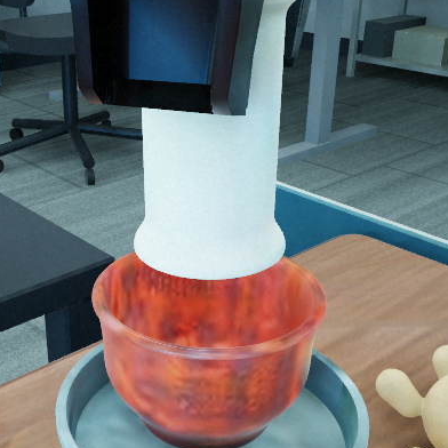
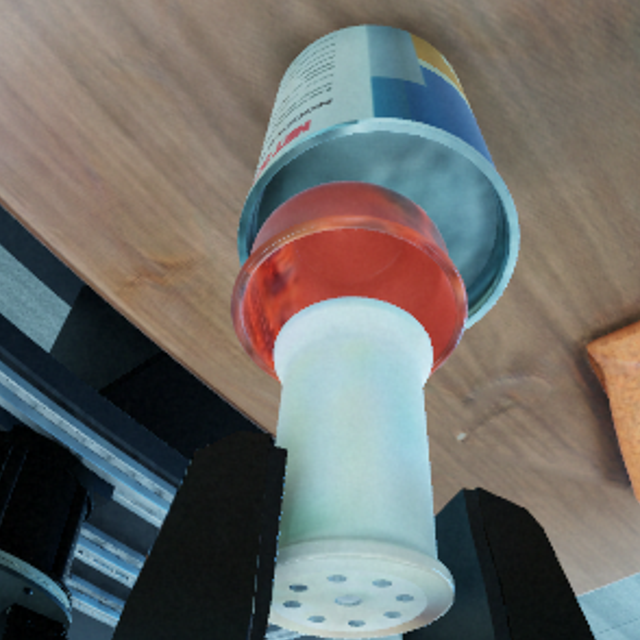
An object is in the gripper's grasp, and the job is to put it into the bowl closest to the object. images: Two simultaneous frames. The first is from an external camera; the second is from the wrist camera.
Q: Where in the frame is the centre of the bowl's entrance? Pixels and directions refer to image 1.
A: (207, 287)
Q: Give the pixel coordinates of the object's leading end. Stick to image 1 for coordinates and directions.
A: (208, 245)
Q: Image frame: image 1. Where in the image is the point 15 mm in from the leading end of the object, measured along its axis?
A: (209, 173)
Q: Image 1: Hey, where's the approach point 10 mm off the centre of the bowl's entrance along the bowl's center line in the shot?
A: (208, 243)
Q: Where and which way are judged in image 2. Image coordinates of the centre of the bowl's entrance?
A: (349, 321)
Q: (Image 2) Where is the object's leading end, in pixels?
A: (353, 356)
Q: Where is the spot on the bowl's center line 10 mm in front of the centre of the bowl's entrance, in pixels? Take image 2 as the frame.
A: (348, 356)
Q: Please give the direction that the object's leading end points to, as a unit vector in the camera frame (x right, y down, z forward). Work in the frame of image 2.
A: [0.04, -0.60, 0.80]
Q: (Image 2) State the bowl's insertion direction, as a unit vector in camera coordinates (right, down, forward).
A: [0.03, -0.58, 0.81]
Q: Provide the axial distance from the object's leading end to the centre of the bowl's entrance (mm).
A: 10.0
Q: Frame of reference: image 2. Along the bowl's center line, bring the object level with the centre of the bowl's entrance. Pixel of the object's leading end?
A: (353, 321)
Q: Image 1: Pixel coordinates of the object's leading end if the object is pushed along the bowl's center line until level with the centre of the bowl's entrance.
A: (207, 289)
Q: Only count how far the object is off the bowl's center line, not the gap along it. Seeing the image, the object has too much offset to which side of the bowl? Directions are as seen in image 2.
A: The right
